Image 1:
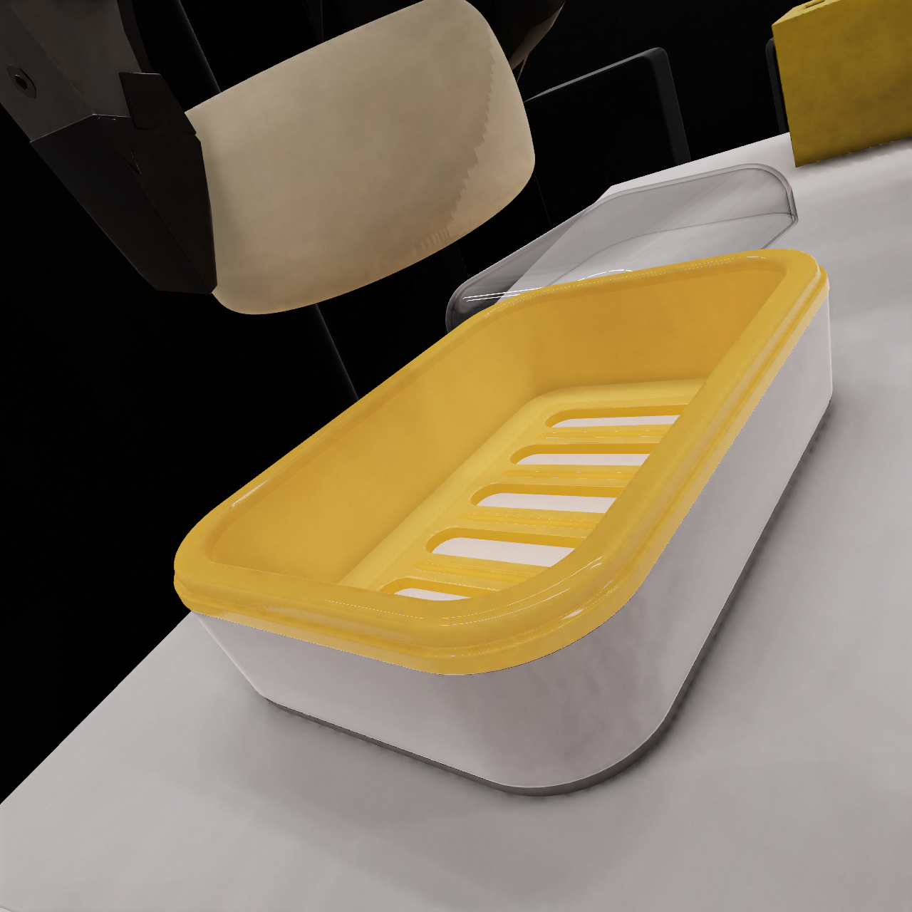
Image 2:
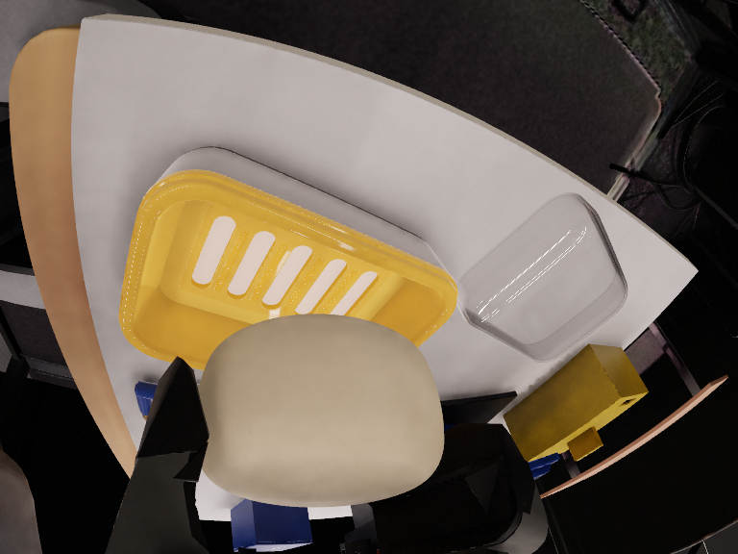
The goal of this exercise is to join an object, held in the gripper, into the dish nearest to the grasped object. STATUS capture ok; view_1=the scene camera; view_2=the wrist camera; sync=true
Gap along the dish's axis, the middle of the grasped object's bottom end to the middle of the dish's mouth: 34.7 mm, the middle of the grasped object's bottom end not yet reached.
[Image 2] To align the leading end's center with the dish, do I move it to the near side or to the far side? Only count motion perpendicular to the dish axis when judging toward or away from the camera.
far side
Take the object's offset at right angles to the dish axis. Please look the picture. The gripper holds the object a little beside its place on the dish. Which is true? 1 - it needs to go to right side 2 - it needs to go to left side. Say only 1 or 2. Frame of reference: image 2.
2
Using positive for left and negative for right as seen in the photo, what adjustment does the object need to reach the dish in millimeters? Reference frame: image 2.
+8.1 mm
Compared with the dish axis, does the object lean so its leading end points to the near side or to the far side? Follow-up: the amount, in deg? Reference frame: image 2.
1.0° to the far side
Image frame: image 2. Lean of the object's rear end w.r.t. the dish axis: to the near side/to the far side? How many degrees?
1.0° to the near side
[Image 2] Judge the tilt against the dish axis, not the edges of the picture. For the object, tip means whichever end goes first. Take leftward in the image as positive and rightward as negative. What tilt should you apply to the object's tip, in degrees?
5.7°
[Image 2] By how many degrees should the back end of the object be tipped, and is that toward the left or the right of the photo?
5.7°, toward the right.
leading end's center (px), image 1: (379, 237)
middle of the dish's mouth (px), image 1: (510, 388)
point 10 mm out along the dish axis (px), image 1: (493, 342)
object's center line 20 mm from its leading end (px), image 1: (333, 135)
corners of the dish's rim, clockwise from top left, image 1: (165, 553), (503, 297), (808, 244), (526, 615)
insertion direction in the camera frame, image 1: [0.35, 0.85, 0.40]
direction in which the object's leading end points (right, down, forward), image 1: [0.37, 0.80, 0.48]
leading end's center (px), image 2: (317, 381)
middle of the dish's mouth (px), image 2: (287, 326)
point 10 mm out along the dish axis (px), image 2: (289, 347)
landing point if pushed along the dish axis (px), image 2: (306, 297)
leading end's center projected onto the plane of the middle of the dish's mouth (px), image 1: (442, 394)
